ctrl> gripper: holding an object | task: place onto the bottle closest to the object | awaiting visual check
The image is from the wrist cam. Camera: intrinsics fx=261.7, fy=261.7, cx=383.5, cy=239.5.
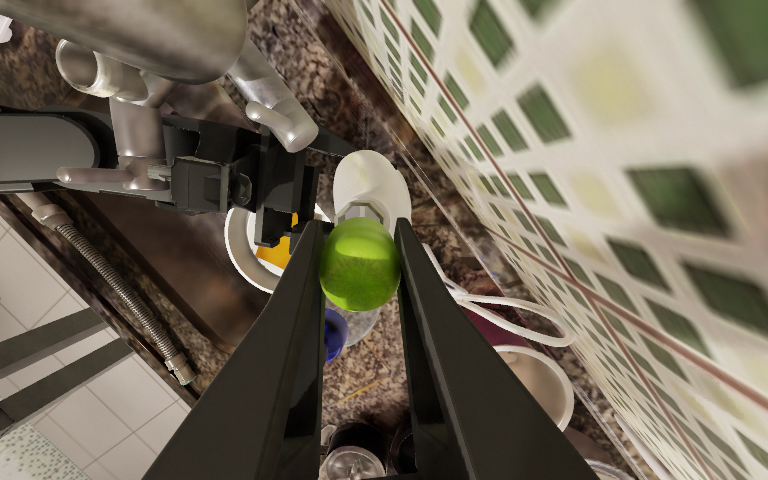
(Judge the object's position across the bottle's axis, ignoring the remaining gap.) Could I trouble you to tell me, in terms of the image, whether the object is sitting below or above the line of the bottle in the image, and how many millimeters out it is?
Below, 8.0 mm

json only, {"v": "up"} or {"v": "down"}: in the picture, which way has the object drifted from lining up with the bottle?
{"v": "down"}

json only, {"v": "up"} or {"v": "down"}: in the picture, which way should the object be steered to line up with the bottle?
{"v": "up"}

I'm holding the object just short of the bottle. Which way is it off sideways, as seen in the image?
Right.

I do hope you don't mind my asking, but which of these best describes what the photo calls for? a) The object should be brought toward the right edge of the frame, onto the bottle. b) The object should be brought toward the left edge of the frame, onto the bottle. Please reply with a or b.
b

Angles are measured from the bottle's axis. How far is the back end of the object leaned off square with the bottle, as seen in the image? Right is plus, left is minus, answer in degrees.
11°

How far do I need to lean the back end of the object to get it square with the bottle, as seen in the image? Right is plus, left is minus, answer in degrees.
-11°

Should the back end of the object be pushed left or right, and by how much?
Left, 11°

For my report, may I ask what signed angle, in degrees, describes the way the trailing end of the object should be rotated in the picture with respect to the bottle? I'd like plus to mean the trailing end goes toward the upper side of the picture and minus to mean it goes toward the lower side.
+4°

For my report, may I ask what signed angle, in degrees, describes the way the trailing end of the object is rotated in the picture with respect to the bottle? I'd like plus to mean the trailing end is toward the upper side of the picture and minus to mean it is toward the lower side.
-4°
